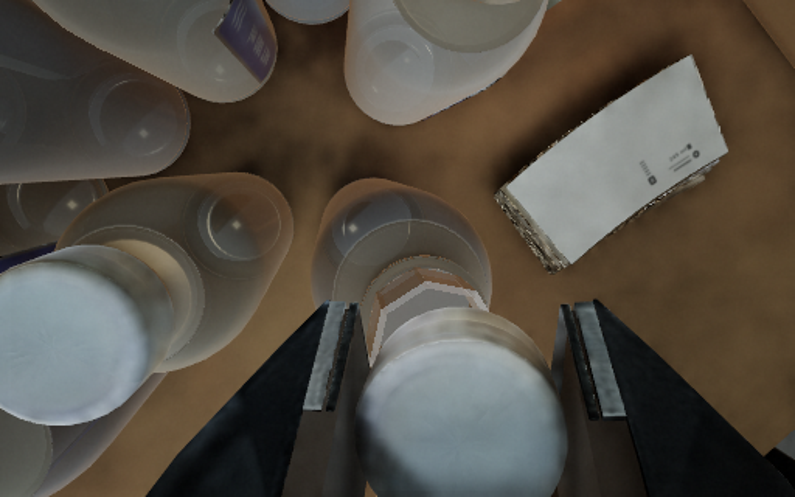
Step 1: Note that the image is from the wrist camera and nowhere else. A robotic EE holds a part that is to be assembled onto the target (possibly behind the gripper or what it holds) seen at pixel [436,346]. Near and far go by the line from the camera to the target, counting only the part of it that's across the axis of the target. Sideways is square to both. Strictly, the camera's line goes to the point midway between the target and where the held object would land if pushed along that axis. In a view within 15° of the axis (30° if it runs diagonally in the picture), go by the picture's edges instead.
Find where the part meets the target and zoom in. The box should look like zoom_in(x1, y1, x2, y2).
zoom_in(270, 147, 620, 497)
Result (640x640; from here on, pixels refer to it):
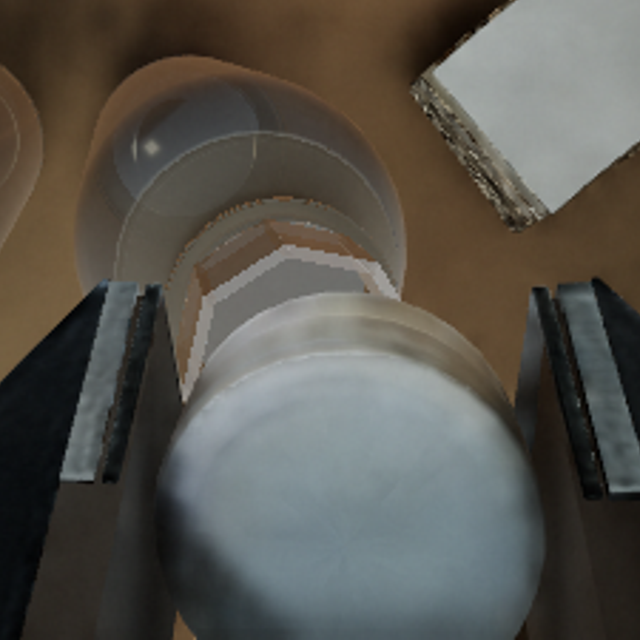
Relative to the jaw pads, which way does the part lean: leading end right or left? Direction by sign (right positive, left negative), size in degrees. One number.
1
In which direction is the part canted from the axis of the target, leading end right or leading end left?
right
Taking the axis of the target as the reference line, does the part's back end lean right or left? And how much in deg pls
left, 12°
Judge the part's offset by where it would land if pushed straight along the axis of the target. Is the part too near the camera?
No
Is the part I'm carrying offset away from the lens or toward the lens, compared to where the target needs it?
It's offset away from the lens.
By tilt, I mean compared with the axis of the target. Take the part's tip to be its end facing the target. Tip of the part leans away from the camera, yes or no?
Yes
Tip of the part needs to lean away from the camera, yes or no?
No
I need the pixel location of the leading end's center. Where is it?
x=347, y=452
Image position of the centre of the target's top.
x=304, y=364
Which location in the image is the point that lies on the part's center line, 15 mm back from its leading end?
x=345, y=526
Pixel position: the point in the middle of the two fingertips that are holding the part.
x=345, y=398
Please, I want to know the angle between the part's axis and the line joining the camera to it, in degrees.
23°
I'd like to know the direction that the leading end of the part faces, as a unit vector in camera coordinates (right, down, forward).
[0.13, -0.14, 0.98]
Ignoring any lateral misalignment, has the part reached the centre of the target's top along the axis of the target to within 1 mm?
no
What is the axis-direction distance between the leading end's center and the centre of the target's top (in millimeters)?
13 mm
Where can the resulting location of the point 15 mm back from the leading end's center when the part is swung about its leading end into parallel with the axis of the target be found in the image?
x=389, y=529
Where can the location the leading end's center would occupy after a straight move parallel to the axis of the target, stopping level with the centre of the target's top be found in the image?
x=320, y=402
